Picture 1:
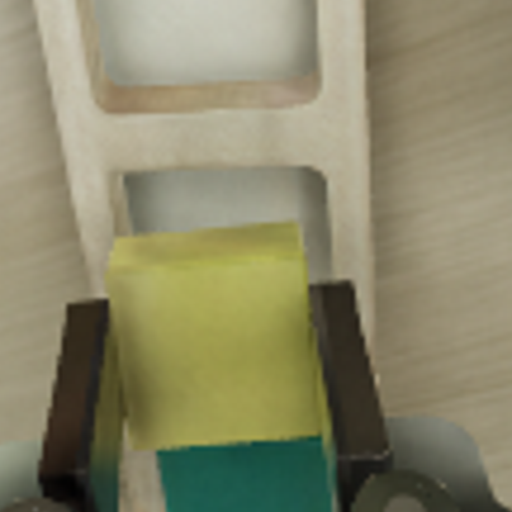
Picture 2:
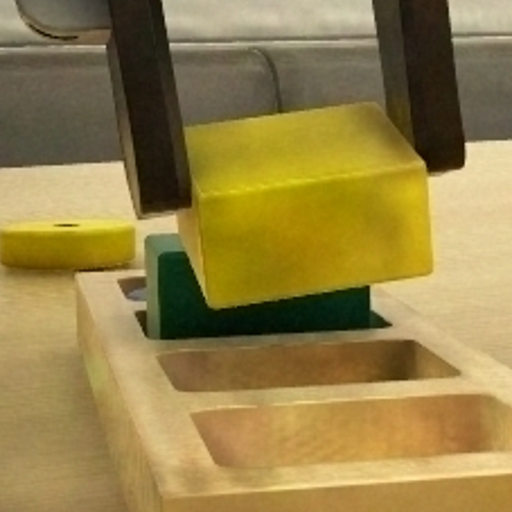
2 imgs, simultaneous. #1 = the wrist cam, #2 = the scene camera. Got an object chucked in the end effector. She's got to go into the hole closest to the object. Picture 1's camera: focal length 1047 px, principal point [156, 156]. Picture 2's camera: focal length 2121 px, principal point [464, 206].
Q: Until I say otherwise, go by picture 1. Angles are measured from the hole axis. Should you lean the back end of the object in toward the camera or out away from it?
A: away

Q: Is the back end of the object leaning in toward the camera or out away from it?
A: toward

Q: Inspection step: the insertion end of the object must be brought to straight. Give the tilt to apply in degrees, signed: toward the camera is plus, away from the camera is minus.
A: 15°

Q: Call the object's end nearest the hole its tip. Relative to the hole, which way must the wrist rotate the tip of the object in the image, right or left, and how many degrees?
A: Right, 3 degrees

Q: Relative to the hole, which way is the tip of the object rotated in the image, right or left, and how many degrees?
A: Left, 3 degrees
